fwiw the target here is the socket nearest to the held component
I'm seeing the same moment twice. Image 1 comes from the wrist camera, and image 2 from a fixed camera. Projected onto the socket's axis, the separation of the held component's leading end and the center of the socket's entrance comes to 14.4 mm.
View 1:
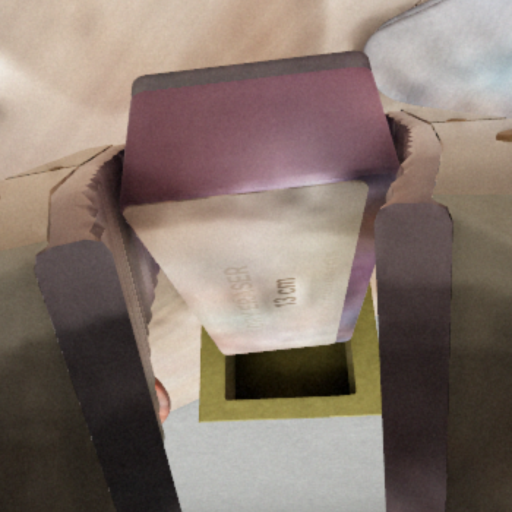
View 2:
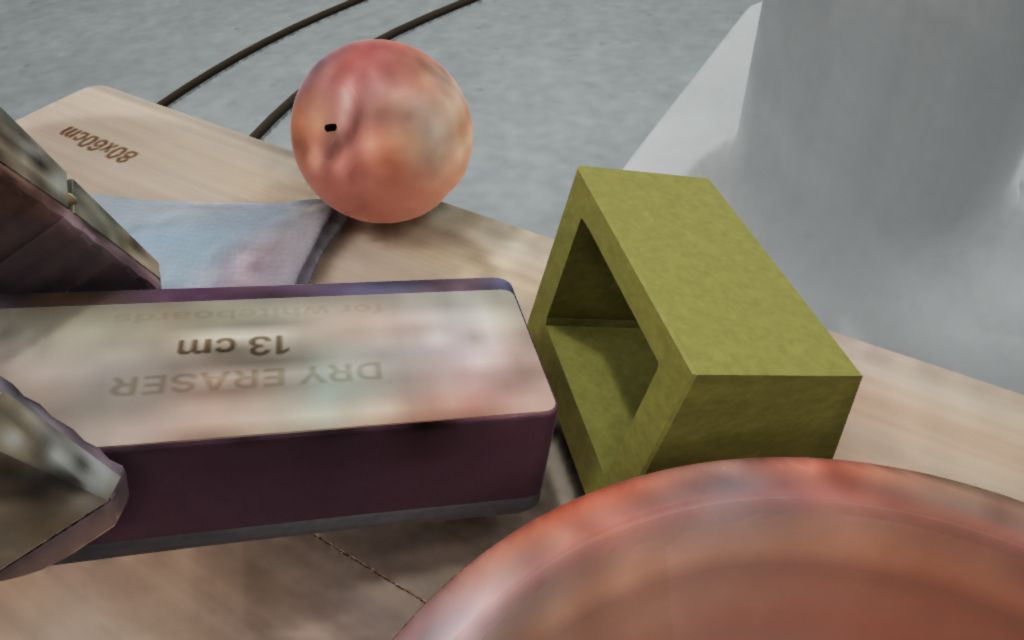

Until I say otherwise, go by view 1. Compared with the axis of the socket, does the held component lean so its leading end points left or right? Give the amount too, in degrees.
0°

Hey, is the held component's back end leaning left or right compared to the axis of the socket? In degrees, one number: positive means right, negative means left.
0

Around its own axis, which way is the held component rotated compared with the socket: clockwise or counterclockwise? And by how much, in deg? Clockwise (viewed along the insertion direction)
3° counterclockwise

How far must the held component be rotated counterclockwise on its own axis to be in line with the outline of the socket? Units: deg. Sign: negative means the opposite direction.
-3

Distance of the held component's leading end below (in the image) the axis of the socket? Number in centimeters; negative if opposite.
-1.61

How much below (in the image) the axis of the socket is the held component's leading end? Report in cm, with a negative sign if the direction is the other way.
-1.61

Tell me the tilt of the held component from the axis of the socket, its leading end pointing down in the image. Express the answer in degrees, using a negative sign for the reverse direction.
6

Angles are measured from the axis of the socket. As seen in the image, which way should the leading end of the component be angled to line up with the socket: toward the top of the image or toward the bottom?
top

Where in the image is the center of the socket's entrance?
(287, 351)

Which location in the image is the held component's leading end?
(282, 308)

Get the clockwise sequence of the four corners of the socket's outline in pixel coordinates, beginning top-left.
(225, 311), (346, 304), (357, 395), (224, 400)

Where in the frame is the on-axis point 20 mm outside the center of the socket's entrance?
(285, 345)

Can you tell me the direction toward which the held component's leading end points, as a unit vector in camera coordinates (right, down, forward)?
[0.07, 0.53, 0.84]

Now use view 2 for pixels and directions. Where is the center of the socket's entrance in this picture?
(593, 340)

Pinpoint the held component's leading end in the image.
(525, 387)

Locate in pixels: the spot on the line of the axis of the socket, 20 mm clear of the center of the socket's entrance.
(518, 338)

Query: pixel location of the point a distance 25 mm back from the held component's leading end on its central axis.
(429, 394)

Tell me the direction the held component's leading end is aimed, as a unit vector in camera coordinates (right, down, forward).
[0.97, -0.05, 0.25]

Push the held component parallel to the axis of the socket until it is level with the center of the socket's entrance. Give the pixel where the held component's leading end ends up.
(576, 387)

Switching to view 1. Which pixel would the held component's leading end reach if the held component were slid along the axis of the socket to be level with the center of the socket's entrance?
(284, 314)

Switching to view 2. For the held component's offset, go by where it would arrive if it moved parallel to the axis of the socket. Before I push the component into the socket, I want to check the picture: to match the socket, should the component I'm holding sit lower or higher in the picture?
higher

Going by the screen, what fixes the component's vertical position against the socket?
Bring it higher
